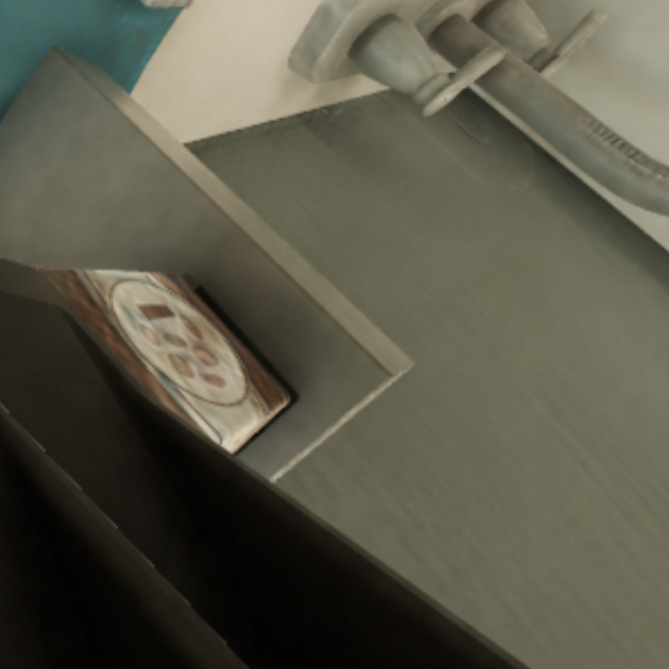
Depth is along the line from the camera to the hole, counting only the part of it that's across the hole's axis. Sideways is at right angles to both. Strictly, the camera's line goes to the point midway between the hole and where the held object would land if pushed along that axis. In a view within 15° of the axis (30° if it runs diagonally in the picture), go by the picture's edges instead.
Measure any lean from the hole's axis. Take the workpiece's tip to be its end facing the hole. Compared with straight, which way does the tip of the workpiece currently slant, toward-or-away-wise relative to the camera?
Away from the camera
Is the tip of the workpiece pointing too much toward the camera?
No
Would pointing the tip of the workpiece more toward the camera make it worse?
No
